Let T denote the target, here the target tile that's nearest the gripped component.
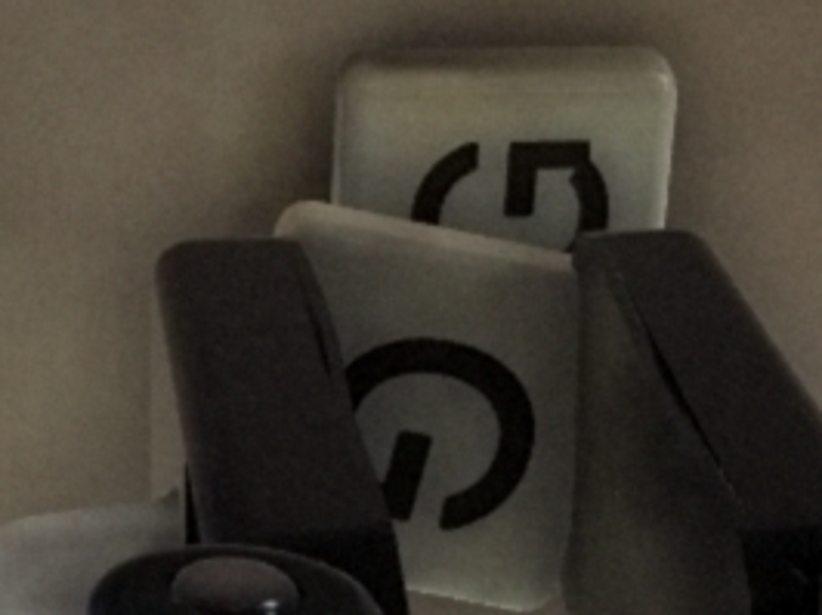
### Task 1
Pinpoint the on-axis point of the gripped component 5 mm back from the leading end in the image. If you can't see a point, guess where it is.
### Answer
[425, 424]
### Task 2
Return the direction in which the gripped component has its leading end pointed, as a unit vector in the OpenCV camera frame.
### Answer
[-0.03, -0.30, 0.95]
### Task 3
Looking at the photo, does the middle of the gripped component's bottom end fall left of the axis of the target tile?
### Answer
Yes
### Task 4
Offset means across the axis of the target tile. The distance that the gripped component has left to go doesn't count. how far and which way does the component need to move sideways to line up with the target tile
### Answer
8 mm right
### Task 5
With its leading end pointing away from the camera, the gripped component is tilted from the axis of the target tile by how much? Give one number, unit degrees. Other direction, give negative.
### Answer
+9.1
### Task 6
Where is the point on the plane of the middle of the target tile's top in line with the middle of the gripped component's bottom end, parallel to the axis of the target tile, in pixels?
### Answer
[375, 269]
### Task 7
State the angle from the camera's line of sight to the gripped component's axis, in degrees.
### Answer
21.8 degrees
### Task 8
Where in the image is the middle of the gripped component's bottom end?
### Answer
[409, 393]
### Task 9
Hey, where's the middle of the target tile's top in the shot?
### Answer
[503, 226]
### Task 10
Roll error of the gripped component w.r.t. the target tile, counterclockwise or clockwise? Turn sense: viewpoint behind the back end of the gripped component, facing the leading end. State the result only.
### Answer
Clockwise
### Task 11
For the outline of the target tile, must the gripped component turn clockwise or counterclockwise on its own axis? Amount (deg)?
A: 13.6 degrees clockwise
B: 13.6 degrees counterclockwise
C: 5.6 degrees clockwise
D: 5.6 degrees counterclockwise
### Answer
B
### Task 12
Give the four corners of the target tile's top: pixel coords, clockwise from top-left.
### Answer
[344, 76], [684, 70], [655, 368], [331, 374]
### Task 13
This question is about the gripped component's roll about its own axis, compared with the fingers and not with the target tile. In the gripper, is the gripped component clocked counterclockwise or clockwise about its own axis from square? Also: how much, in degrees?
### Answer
Clockwise, 14.2 degrees
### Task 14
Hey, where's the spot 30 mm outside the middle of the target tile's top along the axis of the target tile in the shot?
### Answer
[601, 494]
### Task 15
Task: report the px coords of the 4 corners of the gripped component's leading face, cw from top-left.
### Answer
[283, 192], [627, 264], [531, 586], [196, 520]
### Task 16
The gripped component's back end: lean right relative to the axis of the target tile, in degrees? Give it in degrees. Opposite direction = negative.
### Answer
+4.3
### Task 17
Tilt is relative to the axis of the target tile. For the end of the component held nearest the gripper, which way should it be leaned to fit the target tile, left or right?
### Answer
left
